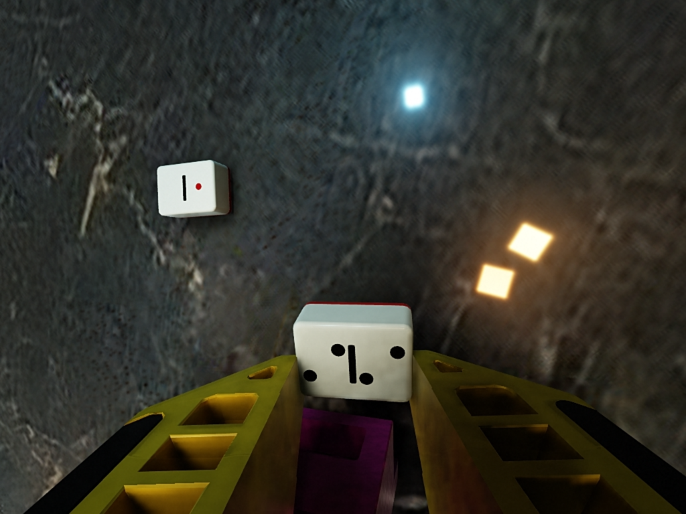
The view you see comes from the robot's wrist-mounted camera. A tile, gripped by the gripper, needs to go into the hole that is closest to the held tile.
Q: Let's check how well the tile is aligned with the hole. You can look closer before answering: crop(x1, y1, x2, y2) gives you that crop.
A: crop(210, 154, 570, 514)
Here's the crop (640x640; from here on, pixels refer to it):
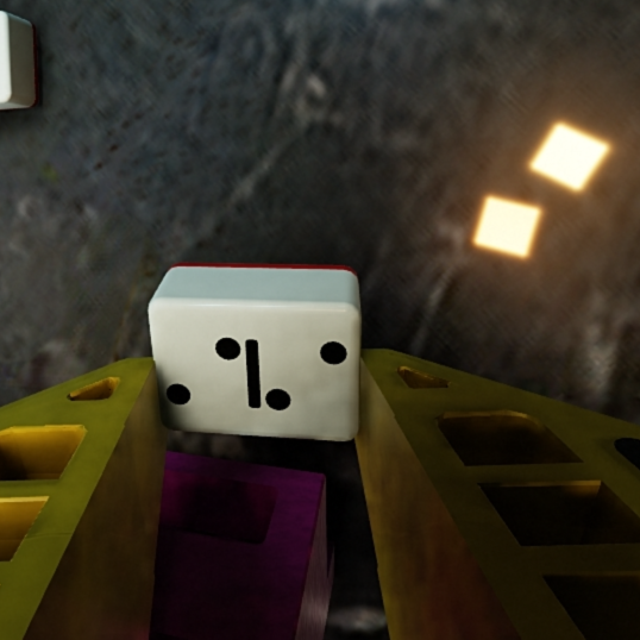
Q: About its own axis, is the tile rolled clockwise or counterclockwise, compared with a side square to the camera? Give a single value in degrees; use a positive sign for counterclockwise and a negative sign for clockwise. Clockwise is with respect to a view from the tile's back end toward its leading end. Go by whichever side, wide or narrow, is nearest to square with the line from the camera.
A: -8
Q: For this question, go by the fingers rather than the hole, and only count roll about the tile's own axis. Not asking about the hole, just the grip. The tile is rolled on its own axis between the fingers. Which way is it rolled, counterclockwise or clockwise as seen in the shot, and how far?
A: Clockwise, 8°
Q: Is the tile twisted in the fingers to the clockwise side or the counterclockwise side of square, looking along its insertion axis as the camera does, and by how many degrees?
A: the clockwise side, 8 degrees
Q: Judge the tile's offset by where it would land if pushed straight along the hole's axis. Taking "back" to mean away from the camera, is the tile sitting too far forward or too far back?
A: too far forward
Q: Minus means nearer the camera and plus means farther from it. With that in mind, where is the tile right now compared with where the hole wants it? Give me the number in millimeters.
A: -14 mm
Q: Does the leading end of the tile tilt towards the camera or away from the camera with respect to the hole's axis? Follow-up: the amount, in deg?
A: Away, 5 degrees
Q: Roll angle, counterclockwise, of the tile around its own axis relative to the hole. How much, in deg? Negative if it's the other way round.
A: +6
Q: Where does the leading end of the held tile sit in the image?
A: (261,409)
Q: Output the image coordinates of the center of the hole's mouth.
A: (193,501)
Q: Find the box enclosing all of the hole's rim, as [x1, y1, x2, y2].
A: [103, 465, 280, 545]
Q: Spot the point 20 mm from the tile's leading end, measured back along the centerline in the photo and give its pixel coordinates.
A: (256,292)
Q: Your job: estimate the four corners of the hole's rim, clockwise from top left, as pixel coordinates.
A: (135,465), (280,487), (263,545), (103,516)
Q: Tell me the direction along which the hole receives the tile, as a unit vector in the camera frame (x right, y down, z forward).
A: [0.04, 0.97, 0.22]
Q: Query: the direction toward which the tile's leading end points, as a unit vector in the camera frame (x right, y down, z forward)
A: [0.05, 0.95, 0.30]
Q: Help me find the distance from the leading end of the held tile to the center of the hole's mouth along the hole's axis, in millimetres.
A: 27 mm
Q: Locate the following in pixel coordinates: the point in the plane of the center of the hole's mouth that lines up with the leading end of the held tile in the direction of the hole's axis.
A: (267,559)
